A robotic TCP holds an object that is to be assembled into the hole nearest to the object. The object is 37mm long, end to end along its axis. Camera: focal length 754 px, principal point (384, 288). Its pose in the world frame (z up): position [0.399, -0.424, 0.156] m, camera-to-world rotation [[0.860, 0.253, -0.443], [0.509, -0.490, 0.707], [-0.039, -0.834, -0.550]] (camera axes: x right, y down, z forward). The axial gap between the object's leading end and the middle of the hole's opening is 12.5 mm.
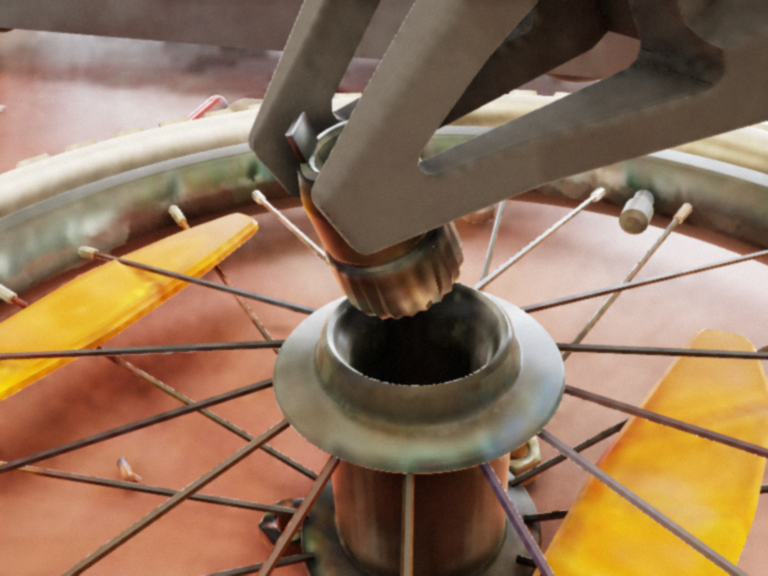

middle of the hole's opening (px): (416, 326)
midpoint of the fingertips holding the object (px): (300, 197)
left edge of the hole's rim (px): (330, 328)
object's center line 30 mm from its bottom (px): (347, 153)
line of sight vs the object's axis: 47°
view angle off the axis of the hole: 54°
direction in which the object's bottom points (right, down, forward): [0.34, 0.65, 0.68]
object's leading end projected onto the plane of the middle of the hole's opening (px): (408, 329)
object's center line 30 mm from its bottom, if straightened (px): (403, 124)

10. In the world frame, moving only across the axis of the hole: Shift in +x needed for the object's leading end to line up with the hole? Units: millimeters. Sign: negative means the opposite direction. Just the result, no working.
1.1

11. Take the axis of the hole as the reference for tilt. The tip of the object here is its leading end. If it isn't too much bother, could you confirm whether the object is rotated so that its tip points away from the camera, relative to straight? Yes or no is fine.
Yes

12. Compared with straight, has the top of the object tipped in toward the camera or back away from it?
It has tipped 13 degrees in toward the camera.

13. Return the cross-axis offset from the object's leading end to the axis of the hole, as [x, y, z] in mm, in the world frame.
[1.1, 1.6, 0.0]

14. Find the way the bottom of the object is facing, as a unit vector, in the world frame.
[0.16, 0.33, -0.93]

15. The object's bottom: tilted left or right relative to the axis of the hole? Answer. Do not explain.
right

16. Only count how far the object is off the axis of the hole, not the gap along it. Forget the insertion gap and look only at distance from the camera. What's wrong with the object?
Too close to the camera.

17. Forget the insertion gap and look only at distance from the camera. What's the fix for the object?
Move it away from the camera.
